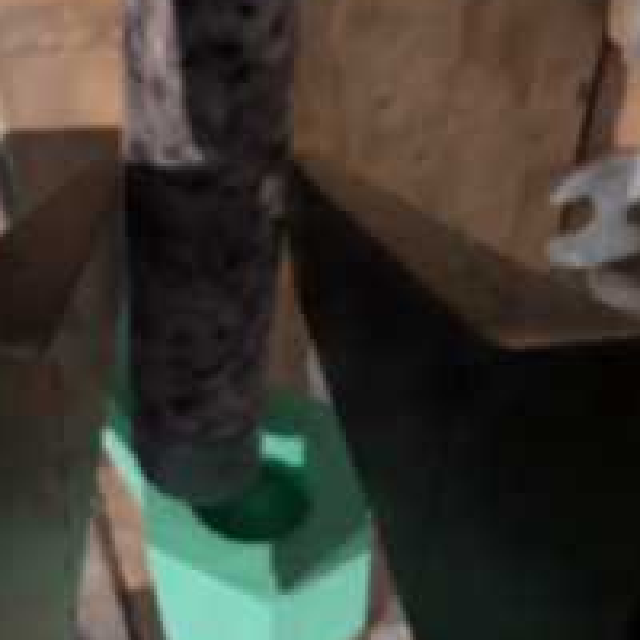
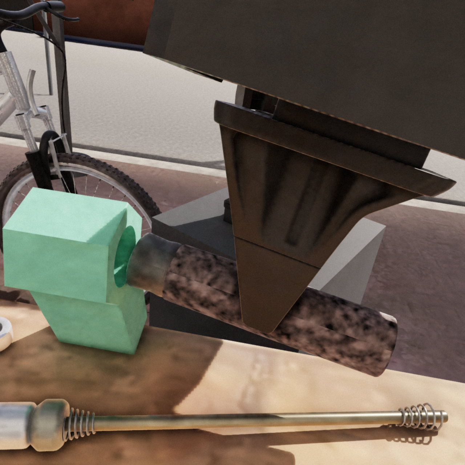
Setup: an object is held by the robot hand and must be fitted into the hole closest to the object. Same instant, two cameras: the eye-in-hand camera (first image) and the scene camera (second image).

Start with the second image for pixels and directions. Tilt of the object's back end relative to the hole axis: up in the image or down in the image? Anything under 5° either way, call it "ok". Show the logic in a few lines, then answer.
Leading end at [137, 258]
50 mm back along its center line: [256, 301]
If it were straight, that would be at [261, 279]
The difference has a component of 23.0 px down in the image
At about 2.6 px/mm, that's 23.0 / 2.6 = 8.8 mm
Its back end leans asin(8.8 / 50) = 10° that way, so its leading end points up in the image
Answer: down
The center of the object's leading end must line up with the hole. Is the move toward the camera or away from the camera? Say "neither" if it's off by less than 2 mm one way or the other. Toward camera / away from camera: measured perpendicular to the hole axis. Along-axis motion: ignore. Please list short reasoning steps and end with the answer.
The second image: leading end at [137, 258], hole at [125, 256]
The first image: leading end at [196, 449], hole at [247, 470]
Let g be the gap along the axis, d the offset away from the second image's camera, and s the offset downward in the second image
s ≈ -0.1 mm
In the second image it looks 4.8 mm out along the axis: 0.96 g + 0.29 d = 4.8
In the first image it looks -8.5 mm across the axis (right is positive): -0.95 d + 0.32 s = -8.5
Solving: g = 2.3 mm, d = 8.9 mm
Answer: toward
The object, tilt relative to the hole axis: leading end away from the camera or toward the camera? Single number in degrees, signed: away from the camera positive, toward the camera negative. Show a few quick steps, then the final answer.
If it were straight, the object would be seen about 75° from end-on
It's seen about 72° from end-on
Its back end leans 75 - 72 = 3° toward the camera, so its leading end points away from the camera
Answer: +3
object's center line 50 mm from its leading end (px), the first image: [202, 207]
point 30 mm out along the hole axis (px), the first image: [237, 359]
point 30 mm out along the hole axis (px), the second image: [203, 269]
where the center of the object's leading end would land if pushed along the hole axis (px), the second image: [132, 257]
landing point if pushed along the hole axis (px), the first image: [197, 456]
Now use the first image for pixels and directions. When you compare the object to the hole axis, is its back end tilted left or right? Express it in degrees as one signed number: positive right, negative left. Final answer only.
+6
